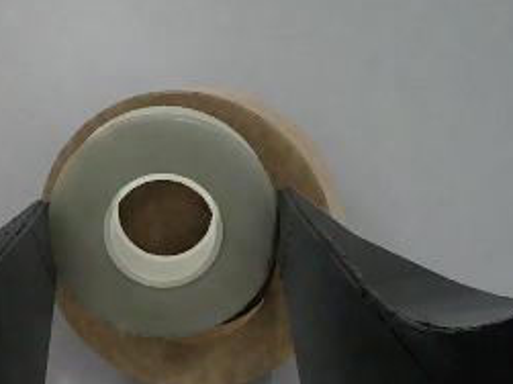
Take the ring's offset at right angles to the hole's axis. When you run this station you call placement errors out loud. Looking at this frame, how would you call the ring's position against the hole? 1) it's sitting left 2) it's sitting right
2
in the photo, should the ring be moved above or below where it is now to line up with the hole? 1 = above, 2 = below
2
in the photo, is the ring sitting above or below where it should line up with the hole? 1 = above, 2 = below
1
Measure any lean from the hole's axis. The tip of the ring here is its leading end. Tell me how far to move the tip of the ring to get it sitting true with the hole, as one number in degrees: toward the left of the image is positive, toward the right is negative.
-17°
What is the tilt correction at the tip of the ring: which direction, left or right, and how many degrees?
Right, 17°
